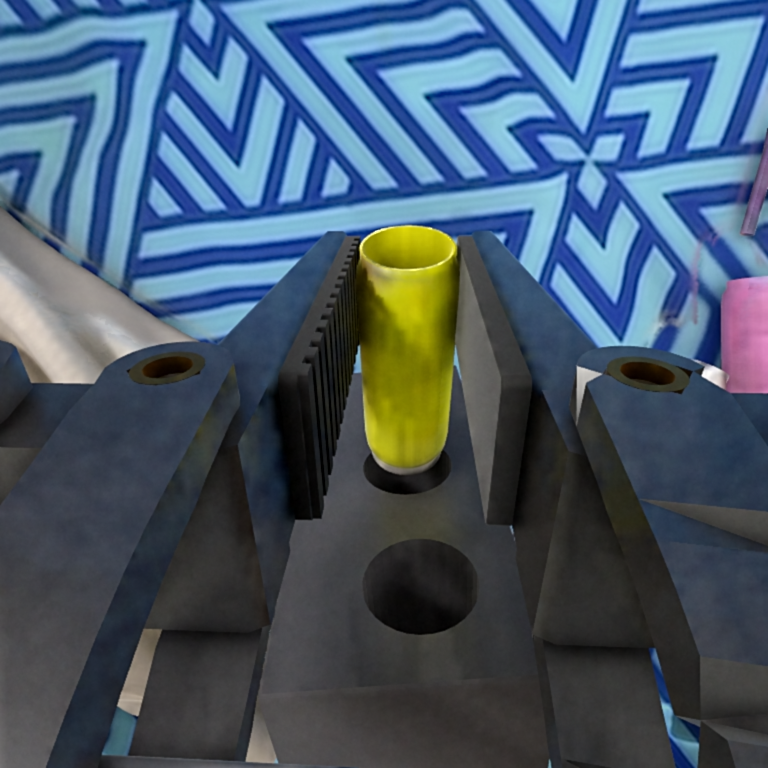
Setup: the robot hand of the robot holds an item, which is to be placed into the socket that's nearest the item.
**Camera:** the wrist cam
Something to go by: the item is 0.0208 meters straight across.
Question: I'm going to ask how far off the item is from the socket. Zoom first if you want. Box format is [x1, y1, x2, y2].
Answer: [200, 160, 640, 600]
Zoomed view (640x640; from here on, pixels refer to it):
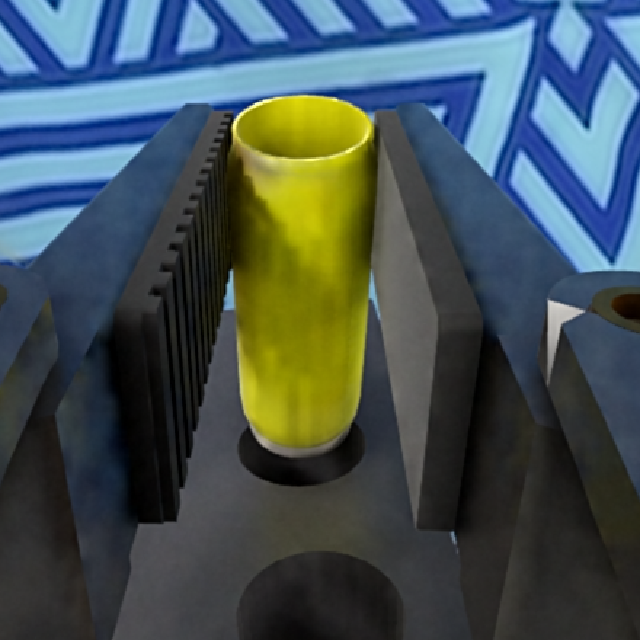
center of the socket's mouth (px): (301, 443)
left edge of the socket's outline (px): (237, 447)
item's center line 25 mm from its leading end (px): (300, 313)
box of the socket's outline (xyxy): [237, 406, 365, 486]
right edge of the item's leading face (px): (350, 416)
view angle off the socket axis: 52°
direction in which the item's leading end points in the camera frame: [0.02, 0.74, 0.67]
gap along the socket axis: 0.0056 m
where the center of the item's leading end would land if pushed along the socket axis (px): (301, 442)
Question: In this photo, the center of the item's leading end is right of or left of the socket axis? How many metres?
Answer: 0.0000 m
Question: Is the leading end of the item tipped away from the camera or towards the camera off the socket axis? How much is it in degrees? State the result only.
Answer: 14° away
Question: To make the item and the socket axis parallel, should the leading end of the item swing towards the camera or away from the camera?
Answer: towards
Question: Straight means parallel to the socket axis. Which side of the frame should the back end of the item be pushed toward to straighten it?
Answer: Left
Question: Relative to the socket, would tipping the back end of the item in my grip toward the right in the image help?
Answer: No
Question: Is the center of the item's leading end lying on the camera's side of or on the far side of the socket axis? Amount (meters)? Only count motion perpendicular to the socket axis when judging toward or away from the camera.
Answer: 0.0003 m to the far side
